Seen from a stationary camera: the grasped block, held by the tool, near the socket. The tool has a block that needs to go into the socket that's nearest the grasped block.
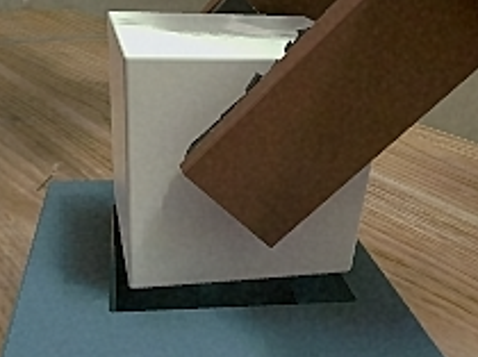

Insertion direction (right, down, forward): [-0.05, 0.87, 0.49]
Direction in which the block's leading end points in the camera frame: [-0.06, 0.87, 0.49]
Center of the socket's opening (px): [219, 246]
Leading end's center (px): [220, 228]
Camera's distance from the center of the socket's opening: 15.4 cm
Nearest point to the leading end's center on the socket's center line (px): [220, 236]
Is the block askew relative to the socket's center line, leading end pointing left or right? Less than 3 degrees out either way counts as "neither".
neither
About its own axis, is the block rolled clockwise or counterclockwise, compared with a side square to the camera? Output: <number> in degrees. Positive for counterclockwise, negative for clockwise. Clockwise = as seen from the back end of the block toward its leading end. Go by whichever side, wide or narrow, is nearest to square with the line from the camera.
15
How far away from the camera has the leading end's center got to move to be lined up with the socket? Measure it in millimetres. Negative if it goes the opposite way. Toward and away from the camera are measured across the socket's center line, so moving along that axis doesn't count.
-4
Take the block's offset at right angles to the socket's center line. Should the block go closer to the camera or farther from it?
Closer
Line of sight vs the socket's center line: 61 degrees
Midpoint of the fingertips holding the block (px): [198, 150]
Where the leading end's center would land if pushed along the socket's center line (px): [220, 239]
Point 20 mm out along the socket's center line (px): [223, 177]
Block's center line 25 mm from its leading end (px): [226, 141]
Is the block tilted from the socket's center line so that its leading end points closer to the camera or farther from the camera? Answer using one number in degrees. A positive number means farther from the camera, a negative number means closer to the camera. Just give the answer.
1
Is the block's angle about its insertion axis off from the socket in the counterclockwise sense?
Yes.
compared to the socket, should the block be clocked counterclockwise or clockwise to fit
clockwise
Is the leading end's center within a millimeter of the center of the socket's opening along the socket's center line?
No
